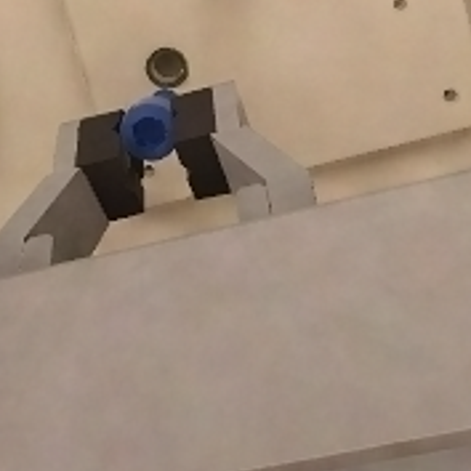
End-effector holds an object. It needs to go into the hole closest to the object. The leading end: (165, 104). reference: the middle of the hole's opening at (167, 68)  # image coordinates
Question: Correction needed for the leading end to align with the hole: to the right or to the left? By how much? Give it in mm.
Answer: 1.1 mm left
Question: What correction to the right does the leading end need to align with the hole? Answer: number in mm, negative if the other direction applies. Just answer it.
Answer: -1.1
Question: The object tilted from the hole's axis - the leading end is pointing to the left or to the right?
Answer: Right
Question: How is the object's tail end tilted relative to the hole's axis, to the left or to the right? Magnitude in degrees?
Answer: 4° left
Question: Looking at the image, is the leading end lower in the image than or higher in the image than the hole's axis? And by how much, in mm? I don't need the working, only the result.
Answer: 3.1 mm lower
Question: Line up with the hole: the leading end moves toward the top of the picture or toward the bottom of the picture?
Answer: Up
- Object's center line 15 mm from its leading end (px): (157, 118)
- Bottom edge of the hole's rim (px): (167, 83)
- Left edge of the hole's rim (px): (151, 68)
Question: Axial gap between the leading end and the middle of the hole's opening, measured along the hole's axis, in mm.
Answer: Unclear from nearly end-on: roughly 25 to 48 mm. A side view would help.
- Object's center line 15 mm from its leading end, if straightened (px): (162, 120)
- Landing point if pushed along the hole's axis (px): (171, 78)
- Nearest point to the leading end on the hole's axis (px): (160, 92)
